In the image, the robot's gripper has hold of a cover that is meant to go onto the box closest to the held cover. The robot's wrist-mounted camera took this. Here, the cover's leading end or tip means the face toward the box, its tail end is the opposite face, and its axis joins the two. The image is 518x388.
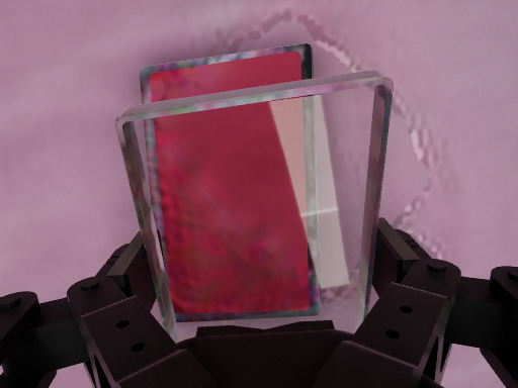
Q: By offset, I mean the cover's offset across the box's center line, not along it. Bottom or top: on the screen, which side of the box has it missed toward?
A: bottom

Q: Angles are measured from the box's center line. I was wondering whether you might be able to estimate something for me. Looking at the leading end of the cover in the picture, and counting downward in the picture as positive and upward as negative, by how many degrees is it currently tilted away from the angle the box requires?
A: -19.3°

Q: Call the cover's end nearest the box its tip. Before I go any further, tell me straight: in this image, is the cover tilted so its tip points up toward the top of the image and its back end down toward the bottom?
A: Yes

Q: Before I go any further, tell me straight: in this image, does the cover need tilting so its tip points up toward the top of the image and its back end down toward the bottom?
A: No

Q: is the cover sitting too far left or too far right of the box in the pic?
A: too far right

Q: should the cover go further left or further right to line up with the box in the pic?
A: further left
